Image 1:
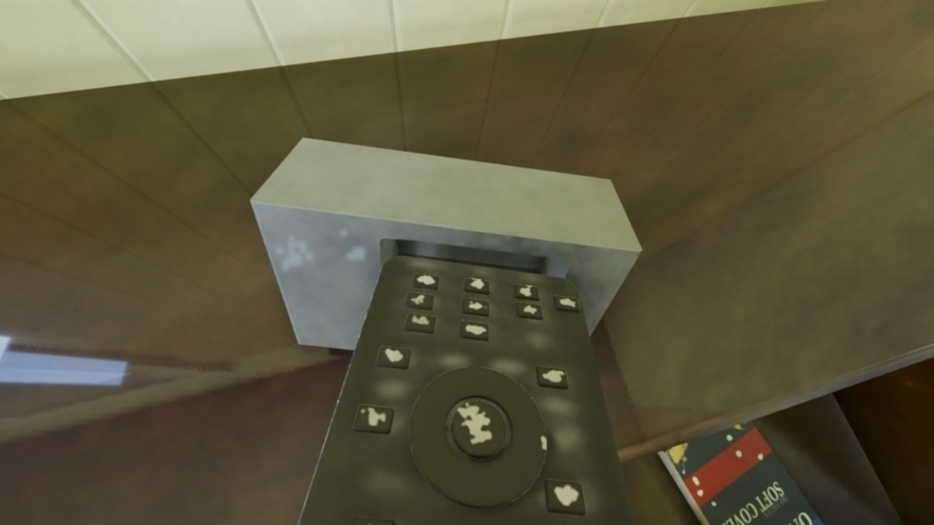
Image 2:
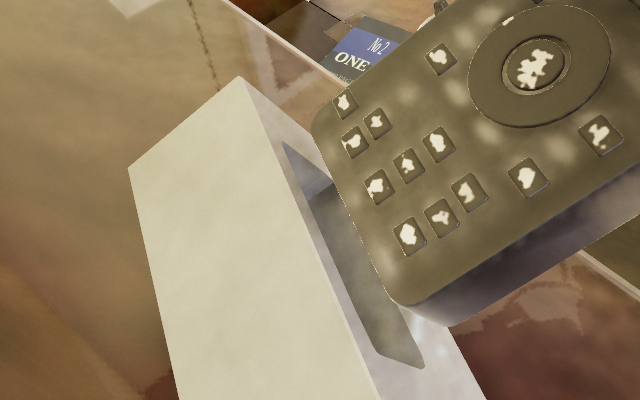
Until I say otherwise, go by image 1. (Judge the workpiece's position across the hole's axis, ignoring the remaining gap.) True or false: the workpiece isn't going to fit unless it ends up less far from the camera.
False
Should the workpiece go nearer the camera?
No
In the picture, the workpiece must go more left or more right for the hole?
More left
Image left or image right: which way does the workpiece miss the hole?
Image right
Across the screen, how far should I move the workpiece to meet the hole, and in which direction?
1.8 mm to the left
